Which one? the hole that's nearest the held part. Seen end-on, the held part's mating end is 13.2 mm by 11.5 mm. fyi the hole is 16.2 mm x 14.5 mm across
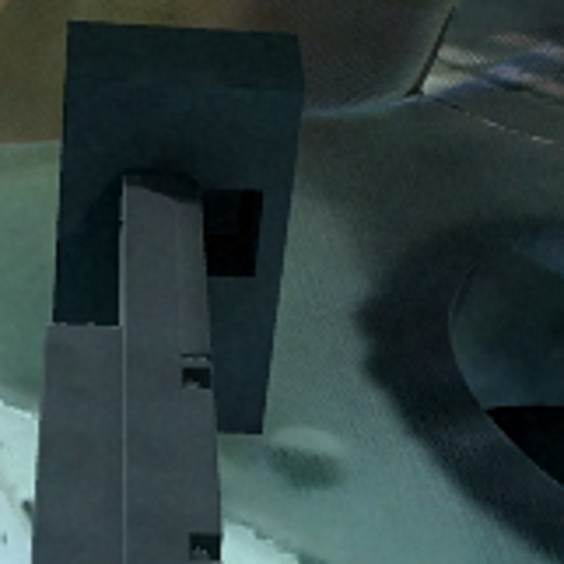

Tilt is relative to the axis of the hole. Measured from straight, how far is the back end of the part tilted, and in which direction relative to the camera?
3°, toward the camera
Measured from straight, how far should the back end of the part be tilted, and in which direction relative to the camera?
3°, away from the camera
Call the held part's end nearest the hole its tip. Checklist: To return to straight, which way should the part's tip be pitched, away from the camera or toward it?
The tip should be pitched 3° toward the camera.
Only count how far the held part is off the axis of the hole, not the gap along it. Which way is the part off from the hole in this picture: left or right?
left
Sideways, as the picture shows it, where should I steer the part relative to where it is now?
Further right
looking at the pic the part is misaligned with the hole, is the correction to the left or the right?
to the right
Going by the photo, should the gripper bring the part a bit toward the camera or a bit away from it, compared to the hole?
A bit away from the camera, 7.0 mm.
